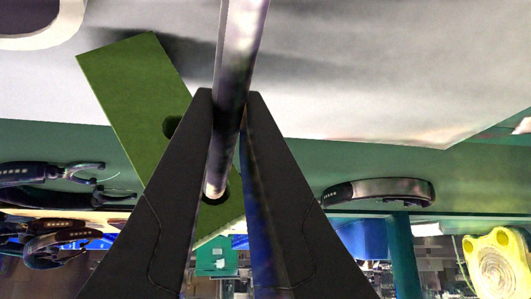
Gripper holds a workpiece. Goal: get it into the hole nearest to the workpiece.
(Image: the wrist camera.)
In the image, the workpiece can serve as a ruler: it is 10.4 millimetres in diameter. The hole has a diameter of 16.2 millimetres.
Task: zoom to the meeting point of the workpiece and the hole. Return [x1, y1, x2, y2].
[160, 130, 260, 230]
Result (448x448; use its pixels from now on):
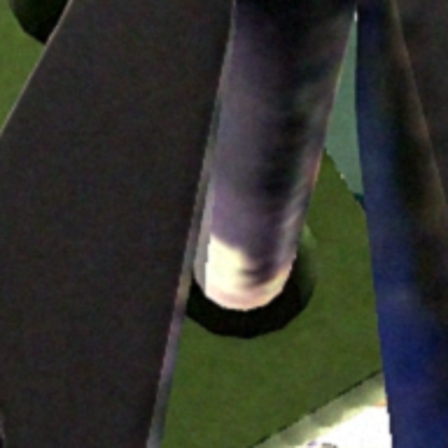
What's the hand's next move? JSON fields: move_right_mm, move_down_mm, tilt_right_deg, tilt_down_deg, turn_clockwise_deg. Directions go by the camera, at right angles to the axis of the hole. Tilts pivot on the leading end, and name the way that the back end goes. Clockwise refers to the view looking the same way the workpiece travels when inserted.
{"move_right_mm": 0.5, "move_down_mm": -2.5, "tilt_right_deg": 0, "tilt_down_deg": 6, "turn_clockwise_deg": 0}
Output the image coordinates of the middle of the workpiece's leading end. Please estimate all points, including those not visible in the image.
[241, 268]
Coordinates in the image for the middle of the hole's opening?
[244, 264]
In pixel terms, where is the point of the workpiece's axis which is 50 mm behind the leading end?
[282, 29]
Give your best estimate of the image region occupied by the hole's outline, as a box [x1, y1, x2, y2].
[167, 192, 319, 338]
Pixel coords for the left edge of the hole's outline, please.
[166, 260]
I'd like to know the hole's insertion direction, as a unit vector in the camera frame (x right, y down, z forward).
[-0.19, 0.36, 0.91]
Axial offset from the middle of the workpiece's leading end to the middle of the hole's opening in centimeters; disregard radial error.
Unclear when looking along the axis: roughly 0.30 to 2.00 cm. A side view would settle it.
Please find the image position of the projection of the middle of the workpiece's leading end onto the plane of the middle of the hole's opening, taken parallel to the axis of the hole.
[237, 287]
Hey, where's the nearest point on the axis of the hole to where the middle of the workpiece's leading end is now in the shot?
[248, 244]
